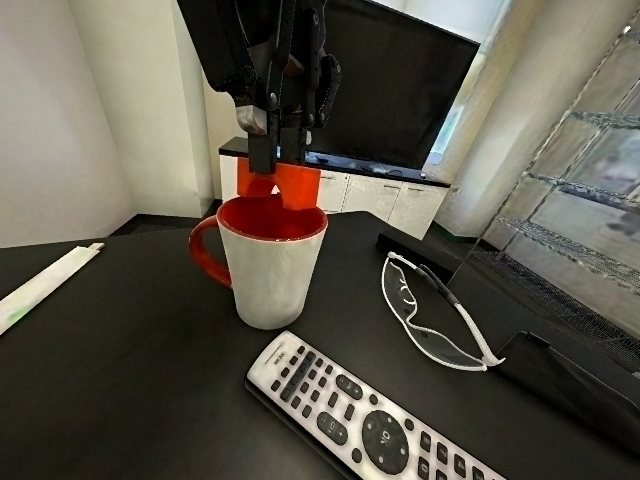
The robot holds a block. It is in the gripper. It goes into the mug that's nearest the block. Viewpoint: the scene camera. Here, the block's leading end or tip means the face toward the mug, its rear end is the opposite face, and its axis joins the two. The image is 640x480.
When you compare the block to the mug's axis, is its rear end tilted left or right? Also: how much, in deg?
1° right
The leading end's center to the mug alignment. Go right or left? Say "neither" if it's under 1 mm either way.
neither
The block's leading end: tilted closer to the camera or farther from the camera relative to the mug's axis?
Closer
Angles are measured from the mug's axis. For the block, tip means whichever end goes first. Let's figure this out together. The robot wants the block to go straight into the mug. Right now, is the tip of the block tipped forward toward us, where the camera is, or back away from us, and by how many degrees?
Forward toward us, 12 degrees.
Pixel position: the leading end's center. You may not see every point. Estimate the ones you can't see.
(276, 201)
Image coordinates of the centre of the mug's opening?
(275, 211)
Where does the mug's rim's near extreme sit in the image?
(274, 237)
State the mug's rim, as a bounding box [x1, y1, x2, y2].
[221, 194, 324, 237]
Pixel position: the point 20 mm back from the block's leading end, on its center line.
(278, 176)
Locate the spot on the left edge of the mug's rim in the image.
(222, 207)
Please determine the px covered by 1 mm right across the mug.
1.2
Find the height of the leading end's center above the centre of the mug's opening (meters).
0.0096
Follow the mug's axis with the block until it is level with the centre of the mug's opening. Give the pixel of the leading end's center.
(275, 212)
